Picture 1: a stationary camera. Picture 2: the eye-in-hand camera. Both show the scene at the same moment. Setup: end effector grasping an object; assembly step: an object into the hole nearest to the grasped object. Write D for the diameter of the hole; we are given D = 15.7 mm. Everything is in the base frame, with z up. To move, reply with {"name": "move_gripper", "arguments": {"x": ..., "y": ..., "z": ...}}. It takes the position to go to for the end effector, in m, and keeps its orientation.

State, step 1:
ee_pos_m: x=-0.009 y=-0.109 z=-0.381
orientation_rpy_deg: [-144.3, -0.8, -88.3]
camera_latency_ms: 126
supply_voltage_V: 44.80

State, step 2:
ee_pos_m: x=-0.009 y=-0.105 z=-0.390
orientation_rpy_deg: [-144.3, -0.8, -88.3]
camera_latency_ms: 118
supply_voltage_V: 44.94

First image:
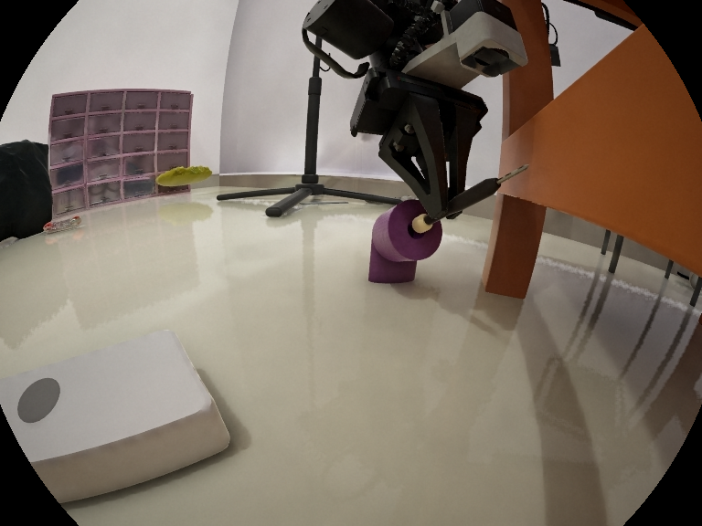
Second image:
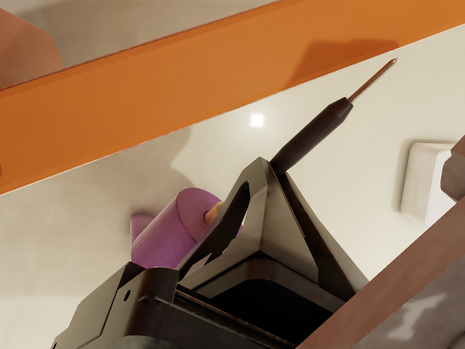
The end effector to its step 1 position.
{"name": "move_gripper", "arguments": {"x": -0.009, "y": -0.109, "z": -0.381}}

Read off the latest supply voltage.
44.94 V
